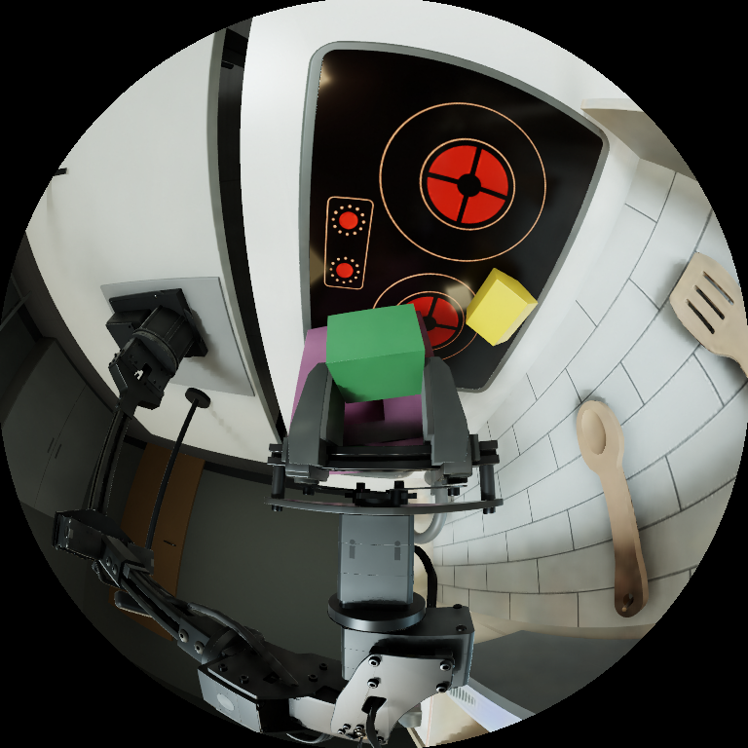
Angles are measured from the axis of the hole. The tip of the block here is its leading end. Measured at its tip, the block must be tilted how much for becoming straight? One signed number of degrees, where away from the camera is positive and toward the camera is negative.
-10°

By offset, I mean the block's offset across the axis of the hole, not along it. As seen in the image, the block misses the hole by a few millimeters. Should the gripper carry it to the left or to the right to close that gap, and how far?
To the left, 23 mm

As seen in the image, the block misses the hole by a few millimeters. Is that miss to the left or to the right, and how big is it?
To the right, 23 mm

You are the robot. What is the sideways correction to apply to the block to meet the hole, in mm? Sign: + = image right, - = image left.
-23 mm

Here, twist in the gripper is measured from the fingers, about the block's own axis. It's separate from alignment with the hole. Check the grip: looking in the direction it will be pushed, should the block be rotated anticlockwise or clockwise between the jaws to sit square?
It should be rotated clockwise between the jaws.

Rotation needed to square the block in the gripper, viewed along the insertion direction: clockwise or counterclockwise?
Clockwise

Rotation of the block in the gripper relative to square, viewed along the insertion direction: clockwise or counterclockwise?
Counterclockwise
